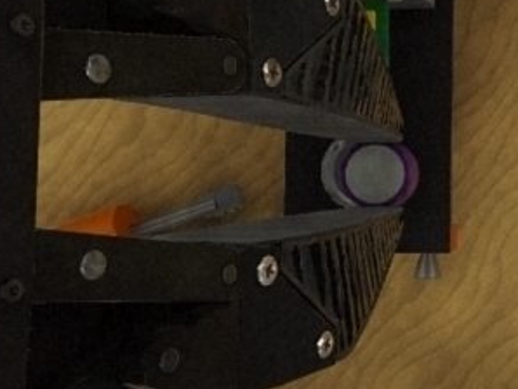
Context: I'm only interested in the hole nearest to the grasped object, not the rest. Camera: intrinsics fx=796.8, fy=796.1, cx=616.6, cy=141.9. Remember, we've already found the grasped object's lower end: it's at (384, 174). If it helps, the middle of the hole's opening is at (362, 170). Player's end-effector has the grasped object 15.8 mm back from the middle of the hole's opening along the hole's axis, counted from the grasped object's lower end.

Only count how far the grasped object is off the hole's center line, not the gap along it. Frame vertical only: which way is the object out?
Toward the bottom
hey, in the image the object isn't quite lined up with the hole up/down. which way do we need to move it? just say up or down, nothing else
up
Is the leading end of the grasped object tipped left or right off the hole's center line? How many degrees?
0°
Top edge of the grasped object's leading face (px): (385, 140)
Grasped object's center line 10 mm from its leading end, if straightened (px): (375, 174)
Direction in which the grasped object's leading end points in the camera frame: [-0.04, 0.05, 1.00]
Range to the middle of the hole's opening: 23.8 cm
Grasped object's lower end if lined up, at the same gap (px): (346, 170)
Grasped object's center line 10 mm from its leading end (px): (374, 173)
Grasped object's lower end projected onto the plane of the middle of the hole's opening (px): (398, 174)
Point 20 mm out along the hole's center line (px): (341, 169)
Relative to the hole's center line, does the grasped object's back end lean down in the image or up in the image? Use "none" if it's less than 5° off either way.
none
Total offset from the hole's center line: 10.2 mm
